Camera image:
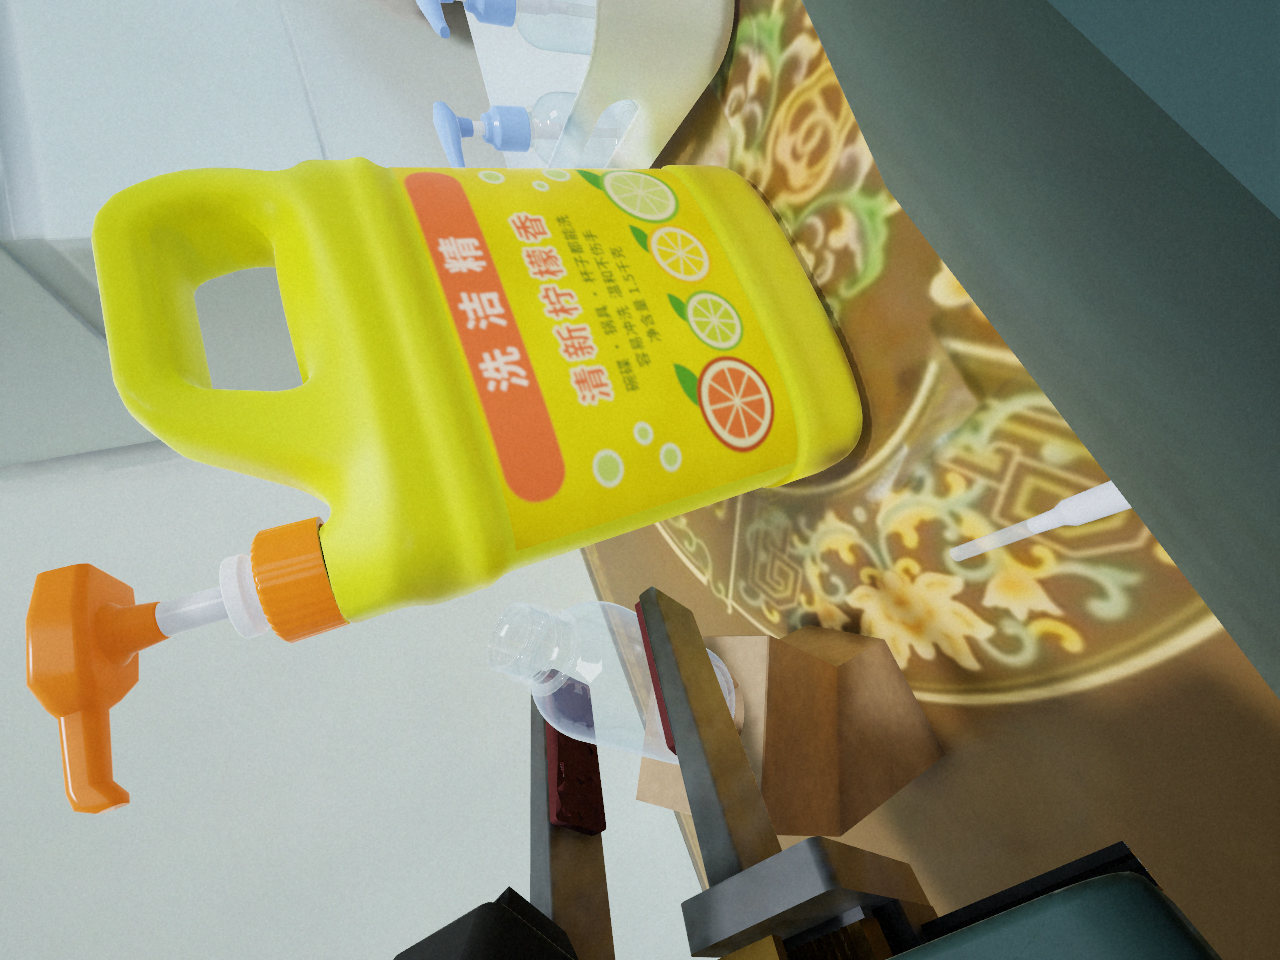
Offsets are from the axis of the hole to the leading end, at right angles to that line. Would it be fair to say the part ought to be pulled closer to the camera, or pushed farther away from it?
pushed
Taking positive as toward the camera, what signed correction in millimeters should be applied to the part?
-15.6 mm
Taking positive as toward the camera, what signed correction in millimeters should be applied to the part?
-15.6 mm
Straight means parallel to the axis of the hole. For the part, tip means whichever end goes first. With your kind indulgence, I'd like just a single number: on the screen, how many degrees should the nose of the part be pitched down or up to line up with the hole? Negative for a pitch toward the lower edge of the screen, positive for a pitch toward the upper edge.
+3°
